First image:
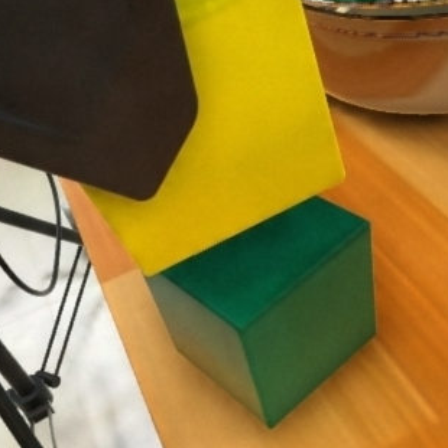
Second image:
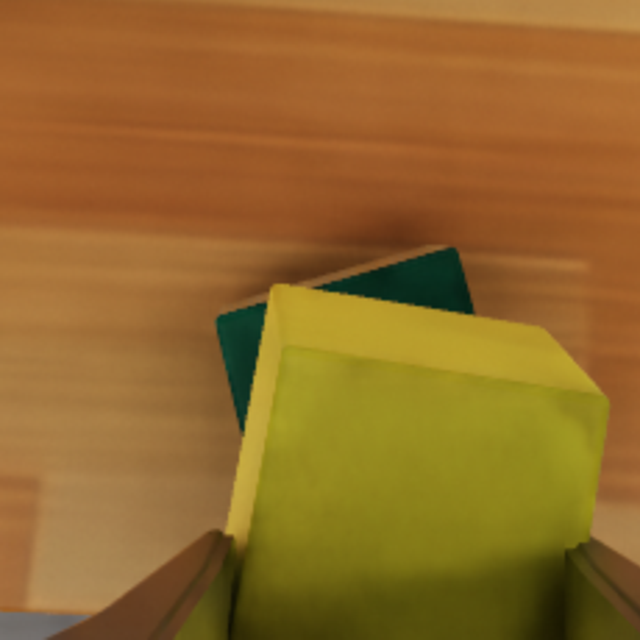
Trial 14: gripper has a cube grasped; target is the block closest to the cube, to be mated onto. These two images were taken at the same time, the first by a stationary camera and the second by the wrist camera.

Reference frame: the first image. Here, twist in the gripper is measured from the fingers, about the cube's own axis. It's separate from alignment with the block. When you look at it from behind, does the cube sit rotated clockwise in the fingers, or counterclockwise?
clockwise

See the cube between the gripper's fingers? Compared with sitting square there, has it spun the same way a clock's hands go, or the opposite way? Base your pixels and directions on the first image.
It has spun the same way as a clock's hands, by 10.3°.

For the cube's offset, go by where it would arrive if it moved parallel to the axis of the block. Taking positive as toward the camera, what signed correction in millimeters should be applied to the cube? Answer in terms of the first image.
-1.3 mm

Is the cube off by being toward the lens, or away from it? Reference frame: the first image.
Toward the lens, 1.3 mm.

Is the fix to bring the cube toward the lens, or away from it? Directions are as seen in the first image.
Away from the lens, 1.3 mm.

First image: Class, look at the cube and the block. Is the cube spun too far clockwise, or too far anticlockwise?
clockwise

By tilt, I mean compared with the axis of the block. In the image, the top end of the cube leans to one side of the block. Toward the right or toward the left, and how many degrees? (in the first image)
Toward the left, 8.0°

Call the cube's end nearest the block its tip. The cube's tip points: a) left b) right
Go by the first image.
b

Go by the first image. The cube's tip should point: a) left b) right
a

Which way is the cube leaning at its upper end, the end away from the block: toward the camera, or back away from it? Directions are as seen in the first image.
Toward the camera

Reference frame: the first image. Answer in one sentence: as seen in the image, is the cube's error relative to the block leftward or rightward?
Its error is leftward.

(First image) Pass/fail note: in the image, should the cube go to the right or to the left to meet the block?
To the right

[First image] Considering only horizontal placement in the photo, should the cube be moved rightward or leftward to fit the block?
It should be moved rightward.
